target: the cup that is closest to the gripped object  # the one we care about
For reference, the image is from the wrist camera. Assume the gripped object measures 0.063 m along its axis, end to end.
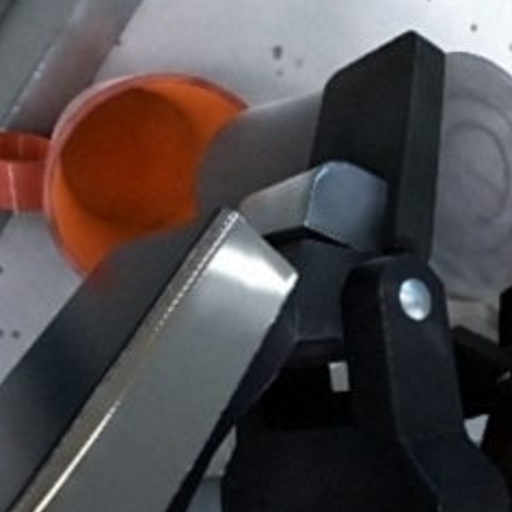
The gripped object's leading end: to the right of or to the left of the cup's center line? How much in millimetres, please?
21.7 mm right

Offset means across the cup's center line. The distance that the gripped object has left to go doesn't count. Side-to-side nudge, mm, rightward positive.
-21.7 mm

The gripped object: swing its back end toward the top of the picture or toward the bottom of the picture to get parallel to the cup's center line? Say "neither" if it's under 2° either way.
Down

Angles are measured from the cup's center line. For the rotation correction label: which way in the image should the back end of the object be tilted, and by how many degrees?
Left, 10°

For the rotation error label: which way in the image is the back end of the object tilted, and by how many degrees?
Right, 10°

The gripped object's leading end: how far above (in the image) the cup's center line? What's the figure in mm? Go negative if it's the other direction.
1.4

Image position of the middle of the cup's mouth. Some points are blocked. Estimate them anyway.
(168, 196)

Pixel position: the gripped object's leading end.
(278, 198)

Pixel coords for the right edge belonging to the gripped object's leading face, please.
(353, 188)

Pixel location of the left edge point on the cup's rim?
(51, 201)

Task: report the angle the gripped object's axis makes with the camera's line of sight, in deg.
33

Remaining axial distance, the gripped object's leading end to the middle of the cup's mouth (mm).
13.8 mm

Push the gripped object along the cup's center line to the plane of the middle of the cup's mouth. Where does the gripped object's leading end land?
(255, 183)

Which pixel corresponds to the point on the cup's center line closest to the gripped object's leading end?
(185, 213)
